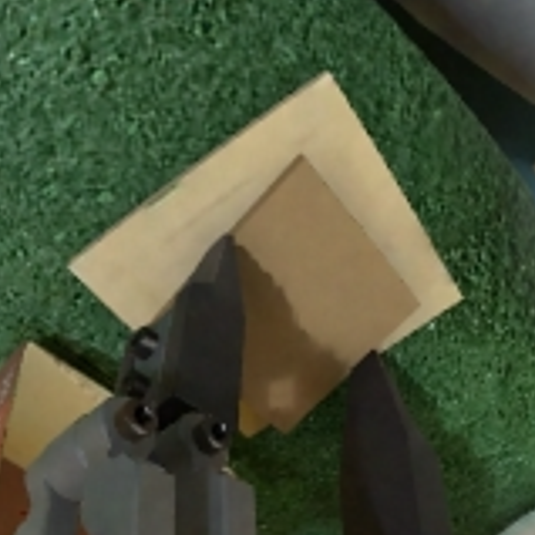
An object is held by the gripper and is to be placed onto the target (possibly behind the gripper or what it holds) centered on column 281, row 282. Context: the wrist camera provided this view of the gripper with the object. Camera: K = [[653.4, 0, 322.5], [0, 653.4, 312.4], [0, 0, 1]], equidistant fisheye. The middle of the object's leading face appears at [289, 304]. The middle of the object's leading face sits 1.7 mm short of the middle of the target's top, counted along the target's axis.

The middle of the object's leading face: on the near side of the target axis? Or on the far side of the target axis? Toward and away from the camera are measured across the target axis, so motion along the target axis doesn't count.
far side
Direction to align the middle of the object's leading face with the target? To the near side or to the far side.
near side
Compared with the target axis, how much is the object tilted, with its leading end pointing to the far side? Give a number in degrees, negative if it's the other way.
2
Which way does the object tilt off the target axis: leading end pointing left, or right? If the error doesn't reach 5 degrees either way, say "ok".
ok
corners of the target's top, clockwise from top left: [64, 267], [328, 71], [469, 297], [249, 439]
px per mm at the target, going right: 4.1
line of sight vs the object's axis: 32 degrees
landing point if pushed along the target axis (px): [288, 300]
